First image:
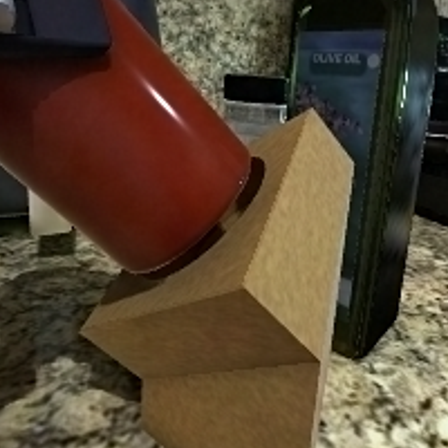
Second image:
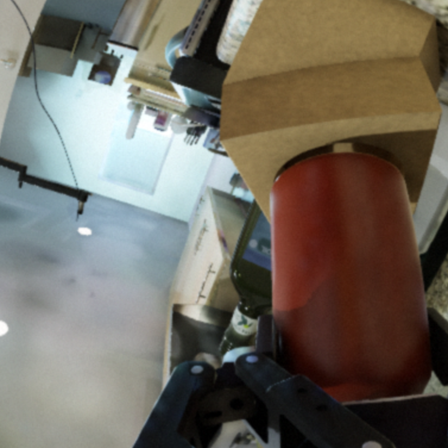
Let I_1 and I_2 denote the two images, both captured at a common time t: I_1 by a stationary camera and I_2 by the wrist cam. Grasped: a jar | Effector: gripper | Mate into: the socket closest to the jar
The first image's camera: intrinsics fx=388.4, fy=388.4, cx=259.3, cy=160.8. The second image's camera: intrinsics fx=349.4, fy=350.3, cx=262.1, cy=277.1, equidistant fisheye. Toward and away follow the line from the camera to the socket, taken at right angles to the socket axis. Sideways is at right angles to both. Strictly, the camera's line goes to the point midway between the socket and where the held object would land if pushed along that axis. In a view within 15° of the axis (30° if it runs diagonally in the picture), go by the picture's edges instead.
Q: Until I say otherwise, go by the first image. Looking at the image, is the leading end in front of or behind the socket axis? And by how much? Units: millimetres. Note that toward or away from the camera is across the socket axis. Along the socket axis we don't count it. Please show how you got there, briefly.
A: The first image: leading end at [191, 209], socket at [202, 212]
The second image: leading end at [337, 188], socket at [339, 183]
Let g be the gap along the axis, d the offset away from the first image's camera, and s the offset to the right in the first image
s ≈ -2.3 mm
In the first image it looks 4.1 mm out along the axis: 0.95 g + 0.32 d = 4.1
In the second image it looks -1.6 mm across the axis (right is positive): 0.75 d - 0.66 s = -1.6
Solving: g = 5.7 mm, d = -4.2 mm
=> in front, 4.2 mm
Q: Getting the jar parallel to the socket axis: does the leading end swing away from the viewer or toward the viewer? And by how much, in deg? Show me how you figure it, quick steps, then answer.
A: If it were straight, the jar would be seen about 73° from end-on
It's seen about 72° from end-on
Its rear end leans 73 - 72 = 1° toward the viewer, so its leading end points away from the viewer
=> toward, 1 degree
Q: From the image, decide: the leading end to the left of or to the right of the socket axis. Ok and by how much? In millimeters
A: left, 2.3 mm
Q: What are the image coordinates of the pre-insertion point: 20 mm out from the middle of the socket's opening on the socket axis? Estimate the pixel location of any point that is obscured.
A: [171, 181]
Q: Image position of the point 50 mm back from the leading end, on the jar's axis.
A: [106, 124]
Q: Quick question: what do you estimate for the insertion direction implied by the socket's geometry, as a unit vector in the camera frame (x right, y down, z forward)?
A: [0.62, 0.72, 0.32]
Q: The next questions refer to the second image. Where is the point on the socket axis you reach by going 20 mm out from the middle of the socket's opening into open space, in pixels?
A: [344, 215]
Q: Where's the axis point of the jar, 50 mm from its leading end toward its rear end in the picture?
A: [347, 279]
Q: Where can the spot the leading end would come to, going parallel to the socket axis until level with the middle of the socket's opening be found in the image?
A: [336, 179]
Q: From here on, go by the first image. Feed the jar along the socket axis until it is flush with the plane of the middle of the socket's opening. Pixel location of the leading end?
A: [200, 218]
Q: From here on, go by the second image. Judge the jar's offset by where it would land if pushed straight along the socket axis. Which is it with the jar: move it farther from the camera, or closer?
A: Move it farther from the camera, 4.5 mm.
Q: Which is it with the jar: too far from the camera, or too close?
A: Too close to the camera, 4.5 mm.
